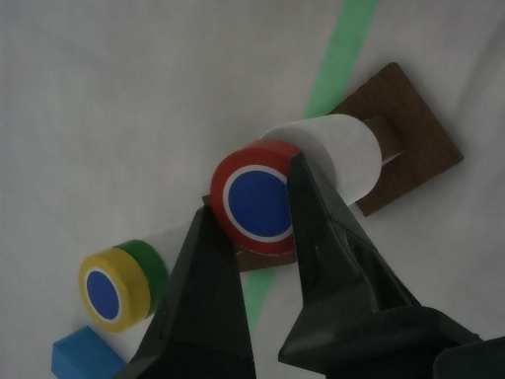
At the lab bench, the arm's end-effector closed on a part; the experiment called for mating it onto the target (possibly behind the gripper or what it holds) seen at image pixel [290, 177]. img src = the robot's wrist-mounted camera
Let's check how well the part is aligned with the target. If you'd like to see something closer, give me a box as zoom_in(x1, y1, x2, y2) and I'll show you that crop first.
zoom_in(160, 100, 390, 330)
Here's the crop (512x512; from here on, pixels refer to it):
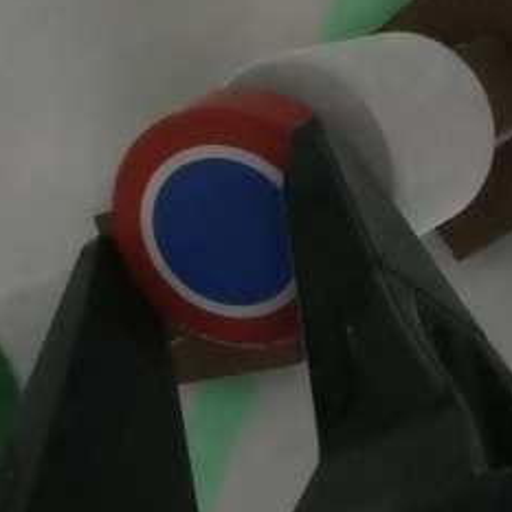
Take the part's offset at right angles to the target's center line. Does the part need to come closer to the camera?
Yes.
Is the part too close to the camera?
No.
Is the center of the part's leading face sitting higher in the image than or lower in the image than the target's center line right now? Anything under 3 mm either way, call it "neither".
neither
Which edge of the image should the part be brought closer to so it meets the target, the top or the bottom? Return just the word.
top
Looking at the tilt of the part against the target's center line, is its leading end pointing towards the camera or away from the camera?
away
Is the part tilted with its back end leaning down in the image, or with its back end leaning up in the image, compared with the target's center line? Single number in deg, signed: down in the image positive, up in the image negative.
12
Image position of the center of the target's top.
(290,173)
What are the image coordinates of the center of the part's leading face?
(253,203)
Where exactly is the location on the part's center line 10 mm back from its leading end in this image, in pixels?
(232,226)
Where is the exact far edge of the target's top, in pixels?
(204,207)
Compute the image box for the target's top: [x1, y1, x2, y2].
[195, 55, 399, 285]
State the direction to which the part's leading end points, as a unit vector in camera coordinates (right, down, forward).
[0.38, -0.37, 0.85]
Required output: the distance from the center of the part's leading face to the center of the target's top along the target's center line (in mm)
7
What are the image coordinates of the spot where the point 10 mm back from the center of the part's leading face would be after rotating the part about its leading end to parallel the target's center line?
(219,217)
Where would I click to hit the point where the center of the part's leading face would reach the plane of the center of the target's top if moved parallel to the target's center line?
(276,193)
